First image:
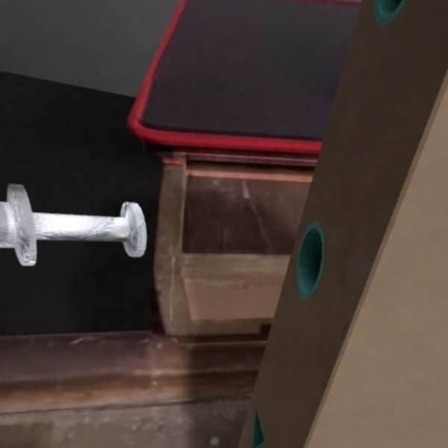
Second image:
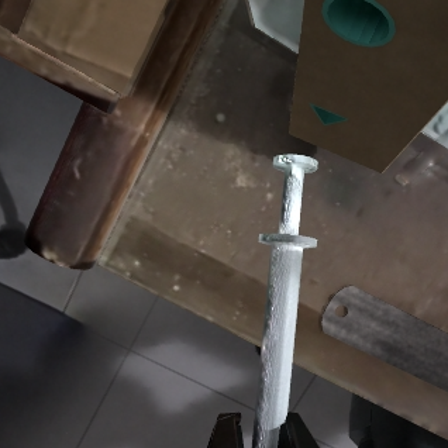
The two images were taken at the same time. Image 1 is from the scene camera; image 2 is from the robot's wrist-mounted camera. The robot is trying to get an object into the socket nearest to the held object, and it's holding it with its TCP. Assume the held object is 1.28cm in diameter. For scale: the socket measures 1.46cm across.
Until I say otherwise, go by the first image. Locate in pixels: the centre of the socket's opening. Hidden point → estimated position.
(309, 261)
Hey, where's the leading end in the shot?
(137, 230)
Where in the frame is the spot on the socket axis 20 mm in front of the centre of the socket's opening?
(217, 244)
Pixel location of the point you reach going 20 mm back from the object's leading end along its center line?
(6, 225)
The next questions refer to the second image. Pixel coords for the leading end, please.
(295, 160)
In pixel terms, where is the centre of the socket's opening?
(357, 21)
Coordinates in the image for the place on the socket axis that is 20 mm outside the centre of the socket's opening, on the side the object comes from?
(322, 101)
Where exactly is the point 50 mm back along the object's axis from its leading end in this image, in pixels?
(273, 385)
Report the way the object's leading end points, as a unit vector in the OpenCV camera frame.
[0.10, -0.99, 0.03]
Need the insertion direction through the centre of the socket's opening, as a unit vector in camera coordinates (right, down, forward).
[0.41, -0.91, 0.04]
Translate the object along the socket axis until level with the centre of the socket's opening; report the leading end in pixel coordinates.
(357, 21)
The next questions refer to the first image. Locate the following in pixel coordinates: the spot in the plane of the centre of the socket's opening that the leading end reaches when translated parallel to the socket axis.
(309, 261)
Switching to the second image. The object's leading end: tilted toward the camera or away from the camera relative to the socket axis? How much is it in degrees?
0°
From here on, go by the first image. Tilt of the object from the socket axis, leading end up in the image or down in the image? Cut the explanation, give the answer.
Up
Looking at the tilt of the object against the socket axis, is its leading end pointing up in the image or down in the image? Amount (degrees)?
Up, 9°
